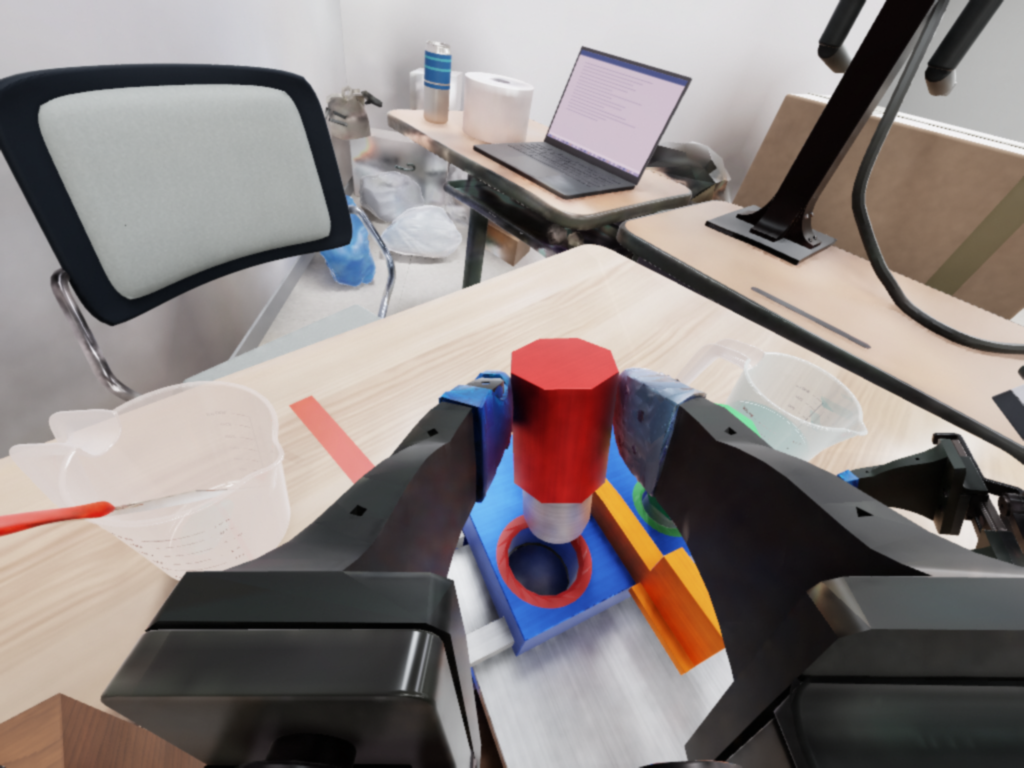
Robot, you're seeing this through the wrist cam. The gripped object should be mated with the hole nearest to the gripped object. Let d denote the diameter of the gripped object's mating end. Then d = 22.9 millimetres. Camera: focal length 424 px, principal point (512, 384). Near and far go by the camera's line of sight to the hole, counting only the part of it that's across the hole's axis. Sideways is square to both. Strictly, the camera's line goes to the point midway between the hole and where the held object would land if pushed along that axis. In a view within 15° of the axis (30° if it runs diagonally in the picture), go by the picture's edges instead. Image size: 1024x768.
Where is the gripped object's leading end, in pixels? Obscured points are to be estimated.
(555, 519)
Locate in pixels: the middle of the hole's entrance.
(544, 556)
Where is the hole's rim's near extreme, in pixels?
(529, 591)
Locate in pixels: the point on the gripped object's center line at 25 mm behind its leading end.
(558, 466)
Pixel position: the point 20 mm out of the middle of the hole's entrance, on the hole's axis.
(558, 526)
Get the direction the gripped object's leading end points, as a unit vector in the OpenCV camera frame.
[0.03, 0.84, 0.53]
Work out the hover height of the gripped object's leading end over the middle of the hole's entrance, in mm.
5.4
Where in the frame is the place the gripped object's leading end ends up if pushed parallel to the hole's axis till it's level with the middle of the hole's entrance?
(552, 527)
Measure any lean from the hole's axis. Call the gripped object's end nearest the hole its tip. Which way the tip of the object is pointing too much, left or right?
It points too much to the right.
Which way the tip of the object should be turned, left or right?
It should be turned to the left.
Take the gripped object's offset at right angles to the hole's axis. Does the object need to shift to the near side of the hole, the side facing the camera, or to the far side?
near
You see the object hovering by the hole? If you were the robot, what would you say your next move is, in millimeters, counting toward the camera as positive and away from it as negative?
+11.3 mm
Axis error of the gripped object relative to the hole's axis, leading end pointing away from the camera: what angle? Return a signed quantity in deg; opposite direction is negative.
-5
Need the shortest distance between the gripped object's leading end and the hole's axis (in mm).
11.5
